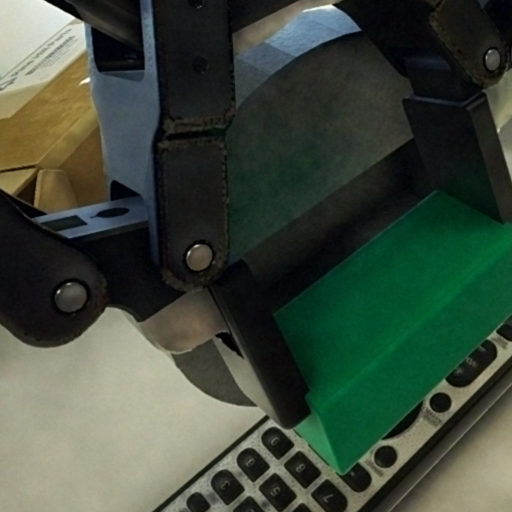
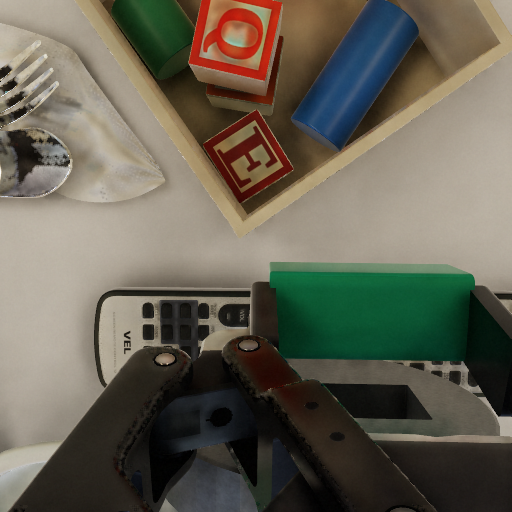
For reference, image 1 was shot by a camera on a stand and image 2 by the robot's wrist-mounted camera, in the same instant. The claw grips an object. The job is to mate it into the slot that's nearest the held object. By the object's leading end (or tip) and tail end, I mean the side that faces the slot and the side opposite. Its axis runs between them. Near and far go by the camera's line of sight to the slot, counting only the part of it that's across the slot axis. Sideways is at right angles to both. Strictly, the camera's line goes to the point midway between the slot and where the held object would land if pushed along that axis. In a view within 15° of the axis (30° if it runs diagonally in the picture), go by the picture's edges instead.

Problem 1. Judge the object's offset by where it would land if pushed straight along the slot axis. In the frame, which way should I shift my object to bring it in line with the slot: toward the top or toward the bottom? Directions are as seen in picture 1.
top
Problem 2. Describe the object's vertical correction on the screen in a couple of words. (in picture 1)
Move it up
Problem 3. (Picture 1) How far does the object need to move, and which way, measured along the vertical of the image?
11 mm toward the top
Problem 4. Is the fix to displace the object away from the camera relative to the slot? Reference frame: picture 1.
Yes
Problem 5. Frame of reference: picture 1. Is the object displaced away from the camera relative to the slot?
No
